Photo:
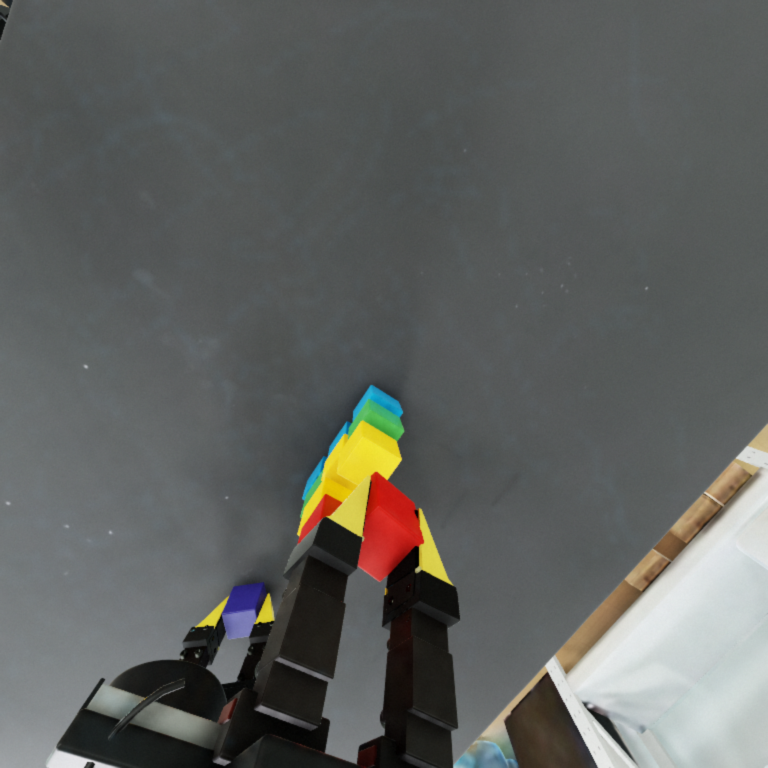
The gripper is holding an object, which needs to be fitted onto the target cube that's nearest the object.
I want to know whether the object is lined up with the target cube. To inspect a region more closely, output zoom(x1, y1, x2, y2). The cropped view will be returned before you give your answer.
zoom(290, 430, 490, 630)
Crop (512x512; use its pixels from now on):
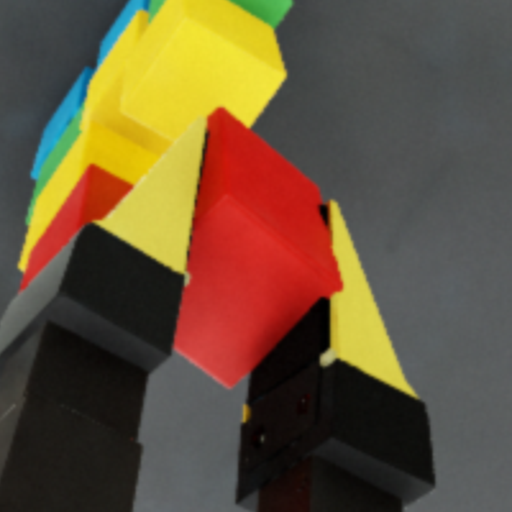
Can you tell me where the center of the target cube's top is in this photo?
[203, 94]
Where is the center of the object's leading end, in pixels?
[221, 191]
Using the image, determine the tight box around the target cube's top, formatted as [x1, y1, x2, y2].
[116, 14, 289, 170]
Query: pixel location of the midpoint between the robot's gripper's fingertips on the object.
[235, 190]
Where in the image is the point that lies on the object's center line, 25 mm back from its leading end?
[227, 277]
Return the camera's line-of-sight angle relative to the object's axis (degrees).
36°
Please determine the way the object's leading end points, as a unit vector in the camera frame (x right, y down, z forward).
[-0.07, -0.26, 0.96]
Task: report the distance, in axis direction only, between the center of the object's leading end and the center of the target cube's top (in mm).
28.2 mm
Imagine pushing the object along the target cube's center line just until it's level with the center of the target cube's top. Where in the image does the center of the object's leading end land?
[215, 122]
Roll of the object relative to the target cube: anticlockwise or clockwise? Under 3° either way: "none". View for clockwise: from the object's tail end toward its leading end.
Clockwise
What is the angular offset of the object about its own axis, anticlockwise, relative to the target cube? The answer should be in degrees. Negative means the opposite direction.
-11
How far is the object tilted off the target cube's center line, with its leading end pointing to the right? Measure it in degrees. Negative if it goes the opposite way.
1
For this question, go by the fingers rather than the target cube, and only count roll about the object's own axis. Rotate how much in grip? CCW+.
+10°
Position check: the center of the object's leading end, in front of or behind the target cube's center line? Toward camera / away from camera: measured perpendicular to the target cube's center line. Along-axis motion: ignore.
Behind
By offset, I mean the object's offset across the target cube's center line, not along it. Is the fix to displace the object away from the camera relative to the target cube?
No
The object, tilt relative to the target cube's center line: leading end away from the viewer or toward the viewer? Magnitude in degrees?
Toward, 2°
